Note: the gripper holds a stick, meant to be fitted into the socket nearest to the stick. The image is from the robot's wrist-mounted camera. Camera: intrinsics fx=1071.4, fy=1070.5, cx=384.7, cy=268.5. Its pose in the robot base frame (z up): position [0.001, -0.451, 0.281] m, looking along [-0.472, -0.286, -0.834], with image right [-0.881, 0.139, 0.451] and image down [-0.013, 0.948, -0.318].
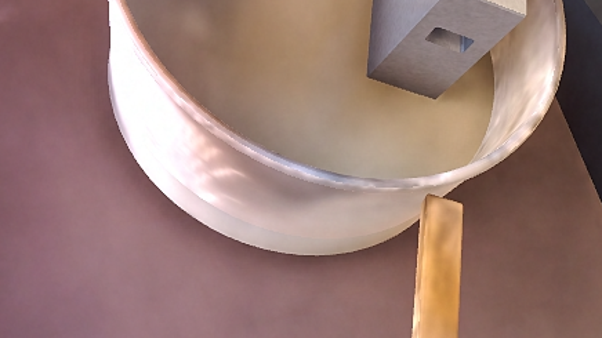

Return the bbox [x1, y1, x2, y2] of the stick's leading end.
[420, 191, 464, 214]

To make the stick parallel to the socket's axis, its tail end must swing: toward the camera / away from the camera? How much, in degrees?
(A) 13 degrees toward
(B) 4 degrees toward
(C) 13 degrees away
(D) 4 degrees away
C

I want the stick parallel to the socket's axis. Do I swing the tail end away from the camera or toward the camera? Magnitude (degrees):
13 degrees away

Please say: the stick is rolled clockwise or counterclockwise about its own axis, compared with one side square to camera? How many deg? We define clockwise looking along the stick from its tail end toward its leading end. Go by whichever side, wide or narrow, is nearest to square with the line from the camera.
22 degrees clockwise

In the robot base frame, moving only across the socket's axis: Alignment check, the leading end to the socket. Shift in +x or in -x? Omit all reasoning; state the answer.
-x

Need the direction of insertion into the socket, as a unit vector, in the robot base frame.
[-0.23, -0.97, 0.00]

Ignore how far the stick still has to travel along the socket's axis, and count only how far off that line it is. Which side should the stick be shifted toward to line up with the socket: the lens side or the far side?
the far side

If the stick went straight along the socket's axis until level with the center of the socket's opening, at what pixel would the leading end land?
x=450, y=36

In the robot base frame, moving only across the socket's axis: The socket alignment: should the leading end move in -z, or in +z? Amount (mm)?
1.4 mm -z

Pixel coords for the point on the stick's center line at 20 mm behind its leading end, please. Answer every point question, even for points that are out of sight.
x=438, y=266

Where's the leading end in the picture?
x=442, y=203

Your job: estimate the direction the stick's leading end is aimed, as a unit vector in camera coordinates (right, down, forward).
[0.07, -0.81, 0.59]

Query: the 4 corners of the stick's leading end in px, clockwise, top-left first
x=427, y=191, x=464, y=203, x=456, y=214, x=420, y=202

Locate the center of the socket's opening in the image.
x=449, y=40

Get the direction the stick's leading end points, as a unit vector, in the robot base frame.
[-0.33, -0.92, -0.20]

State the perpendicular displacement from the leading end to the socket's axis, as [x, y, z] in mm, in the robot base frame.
[-0.7, 0.2, -1.4]

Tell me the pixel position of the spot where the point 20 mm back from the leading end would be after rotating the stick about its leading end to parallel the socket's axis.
x=438, y=275

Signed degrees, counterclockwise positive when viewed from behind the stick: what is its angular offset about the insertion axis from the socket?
+6

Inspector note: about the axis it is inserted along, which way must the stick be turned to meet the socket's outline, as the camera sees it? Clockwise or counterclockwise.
clockwise
